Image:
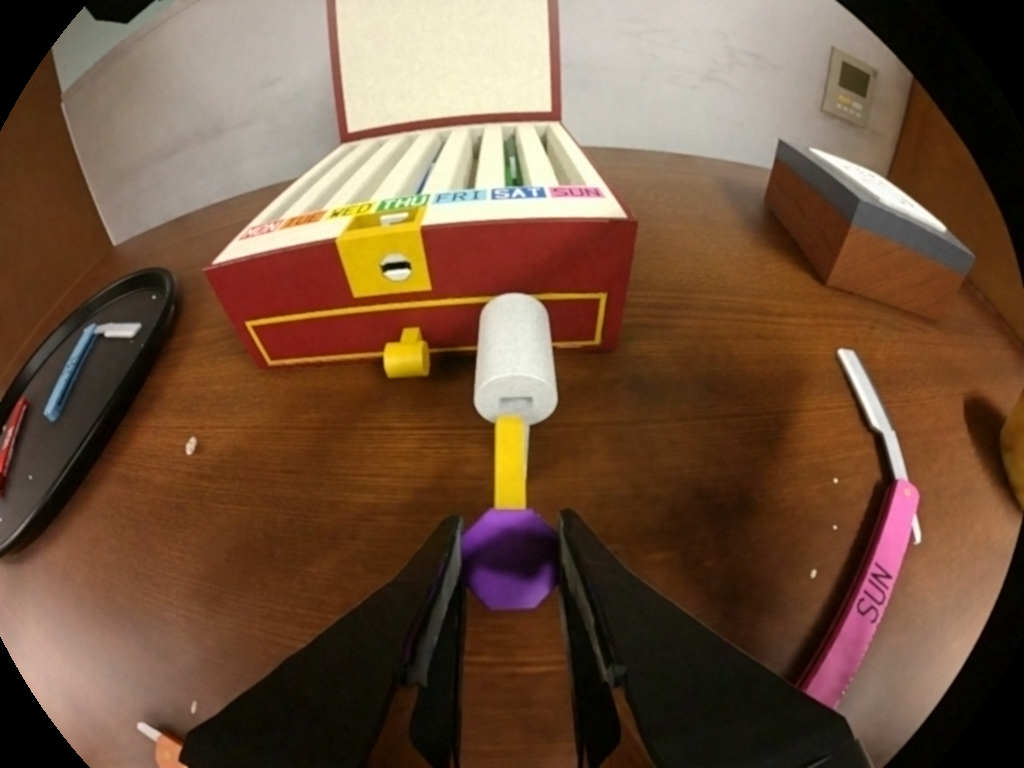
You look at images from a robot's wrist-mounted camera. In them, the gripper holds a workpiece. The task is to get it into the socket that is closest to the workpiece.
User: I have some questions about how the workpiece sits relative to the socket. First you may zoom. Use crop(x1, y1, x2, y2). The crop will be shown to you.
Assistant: crop(450, 370, 620, 540)
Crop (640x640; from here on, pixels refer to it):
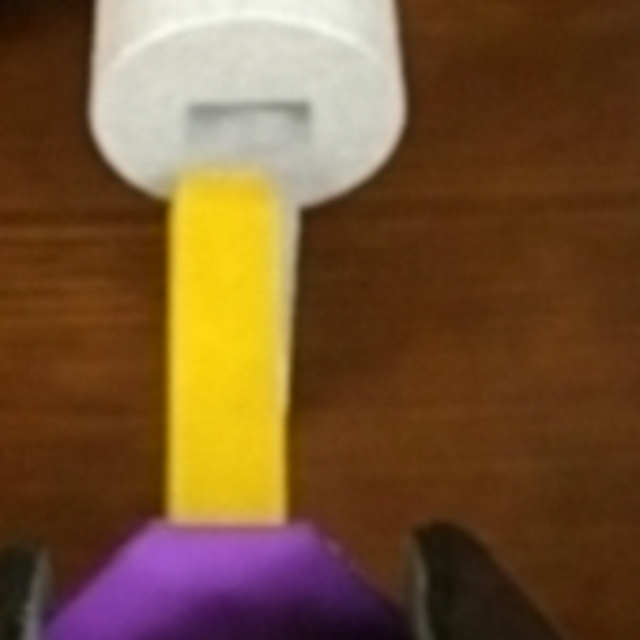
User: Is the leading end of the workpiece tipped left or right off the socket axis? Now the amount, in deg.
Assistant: 0°
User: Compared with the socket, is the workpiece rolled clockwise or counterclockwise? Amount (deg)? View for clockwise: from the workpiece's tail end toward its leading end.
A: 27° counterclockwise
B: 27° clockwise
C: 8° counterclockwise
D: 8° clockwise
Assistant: D
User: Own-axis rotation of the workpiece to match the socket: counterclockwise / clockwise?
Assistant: Counterclockwise
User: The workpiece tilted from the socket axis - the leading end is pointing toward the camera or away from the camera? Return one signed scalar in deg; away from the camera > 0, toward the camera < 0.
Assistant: -13
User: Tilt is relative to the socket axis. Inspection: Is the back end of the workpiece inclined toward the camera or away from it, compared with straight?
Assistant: The back end is inclined 13° away from the camera.
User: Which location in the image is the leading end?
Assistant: (223, 174)
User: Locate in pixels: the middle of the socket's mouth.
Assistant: (247, 123)
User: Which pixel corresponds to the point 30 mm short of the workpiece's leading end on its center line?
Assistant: (226, 566)
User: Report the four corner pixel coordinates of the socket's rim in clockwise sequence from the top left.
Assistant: (179, 103), (313, 99), (313, 142), (183, 146)
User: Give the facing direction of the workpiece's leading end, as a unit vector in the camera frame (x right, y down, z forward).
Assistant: [-0.01, -0.88, 0.47]
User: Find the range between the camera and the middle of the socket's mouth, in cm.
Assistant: 11.6 cm
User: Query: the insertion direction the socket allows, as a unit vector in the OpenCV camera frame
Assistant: [-0.01, -0.75, 0.66]
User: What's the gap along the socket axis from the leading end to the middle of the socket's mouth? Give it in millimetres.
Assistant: 4.9 mm
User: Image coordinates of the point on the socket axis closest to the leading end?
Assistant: (248, 173)
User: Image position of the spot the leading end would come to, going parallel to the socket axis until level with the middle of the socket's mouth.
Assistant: (223, 123)
